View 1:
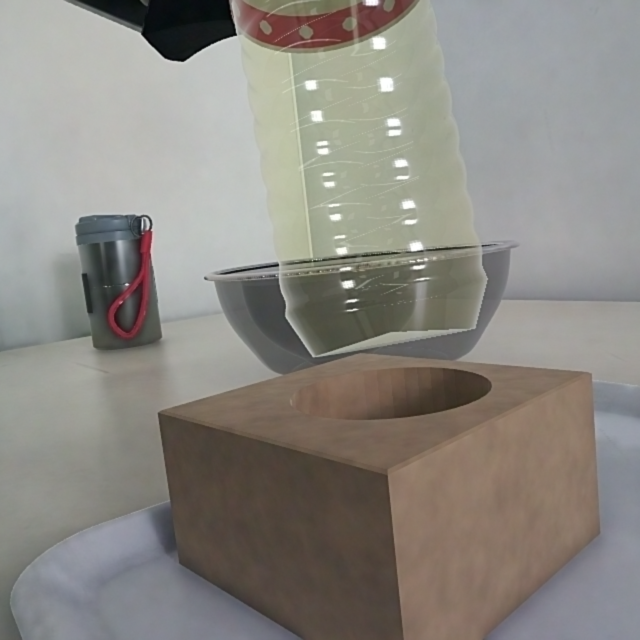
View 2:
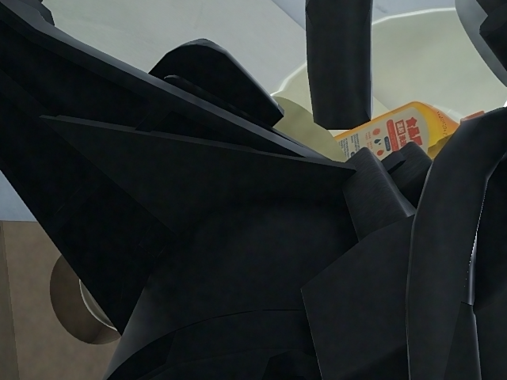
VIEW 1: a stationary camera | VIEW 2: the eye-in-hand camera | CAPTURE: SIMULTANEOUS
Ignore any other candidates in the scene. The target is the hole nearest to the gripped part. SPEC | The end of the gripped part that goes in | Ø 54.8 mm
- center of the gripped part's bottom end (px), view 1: (393, 343)
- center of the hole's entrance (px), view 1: (388, 389)
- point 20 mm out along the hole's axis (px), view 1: (382, 319)
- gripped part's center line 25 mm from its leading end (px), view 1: (376, 253)
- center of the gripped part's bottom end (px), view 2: (121, 286)
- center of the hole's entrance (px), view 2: (98, 290)
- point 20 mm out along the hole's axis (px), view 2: (122, 281)
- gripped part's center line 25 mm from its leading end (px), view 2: (144, 270)
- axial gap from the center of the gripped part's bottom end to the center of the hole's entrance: 13.7 mm
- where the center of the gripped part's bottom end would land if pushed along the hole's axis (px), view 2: (104, 292)
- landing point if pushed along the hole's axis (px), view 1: (397, 392)
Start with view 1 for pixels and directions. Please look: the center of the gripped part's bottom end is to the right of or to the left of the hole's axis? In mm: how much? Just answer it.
right, 2.3 mm
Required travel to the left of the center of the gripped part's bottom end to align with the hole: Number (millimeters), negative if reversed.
2.3
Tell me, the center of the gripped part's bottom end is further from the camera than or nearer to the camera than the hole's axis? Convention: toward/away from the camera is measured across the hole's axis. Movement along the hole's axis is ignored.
nearer
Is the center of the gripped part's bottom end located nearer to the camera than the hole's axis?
yes
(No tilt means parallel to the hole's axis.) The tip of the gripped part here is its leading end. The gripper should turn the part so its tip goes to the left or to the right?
So the tip goes to the left.
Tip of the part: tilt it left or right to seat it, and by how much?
Left by 5°
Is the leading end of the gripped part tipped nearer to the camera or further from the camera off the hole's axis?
nearer
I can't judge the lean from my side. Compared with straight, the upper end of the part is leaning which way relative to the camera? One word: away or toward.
away
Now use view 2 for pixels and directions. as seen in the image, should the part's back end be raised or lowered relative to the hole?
it should be lowered.
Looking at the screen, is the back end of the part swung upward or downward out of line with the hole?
upward
